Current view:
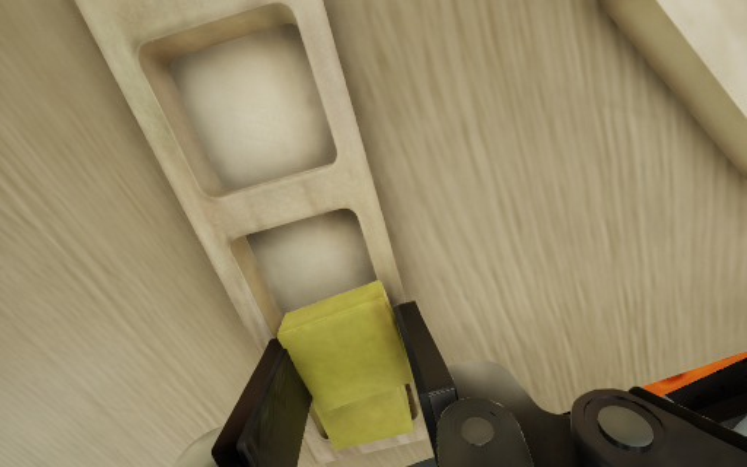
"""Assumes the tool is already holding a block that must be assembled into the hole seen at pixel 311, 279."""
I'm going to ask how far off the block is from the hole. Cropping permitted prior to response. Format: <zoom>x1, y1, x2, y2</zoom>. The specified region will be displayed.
<zoom>180, 137, 510, 467</zoom>
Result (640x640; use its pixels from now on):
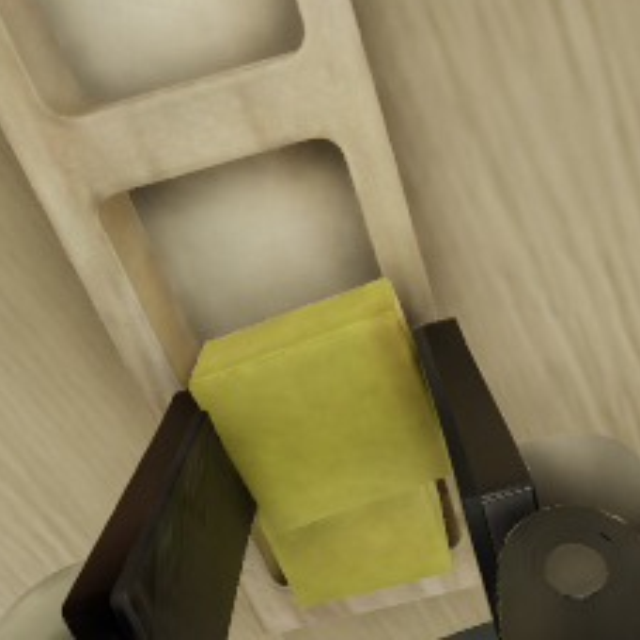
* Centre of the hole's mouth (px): (255, 276)
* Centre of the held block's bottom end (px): (330, 384)
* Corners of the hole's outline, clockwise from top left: (88, 200), (338, 130), (402, 342), (184, 399)
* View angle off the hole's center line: 29.6 degrees
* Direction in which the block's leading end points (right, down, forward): [-0.07, -0.32, 0.94]
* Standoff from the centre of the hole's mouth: 4.2 mm
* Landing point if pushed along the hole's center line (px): (331, 367)
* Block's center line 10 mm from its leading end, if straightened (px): (328, 429)
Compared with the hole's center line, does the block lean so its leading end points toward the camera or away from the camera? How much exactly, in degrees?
0.3 degrees away
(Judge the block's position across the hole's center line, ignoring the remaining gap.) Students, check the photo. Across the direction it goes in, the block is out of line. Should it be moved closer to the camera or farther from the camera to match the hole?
Closer
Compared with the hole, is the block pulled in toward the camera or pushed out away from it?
Pushed out
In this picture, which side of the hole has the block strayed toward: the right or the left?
It has strayed toward the right.
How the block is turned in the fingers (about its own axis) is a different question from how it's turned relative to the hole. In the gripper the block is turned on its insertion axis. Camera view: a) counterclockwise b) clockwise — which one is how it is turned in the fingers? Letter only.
a
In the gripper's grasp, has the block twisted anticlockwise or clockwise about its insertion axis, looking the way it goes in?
Anticlockwise
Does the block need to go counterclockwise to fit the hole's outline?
No
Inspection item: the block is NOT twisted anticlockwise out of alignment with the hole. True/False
False
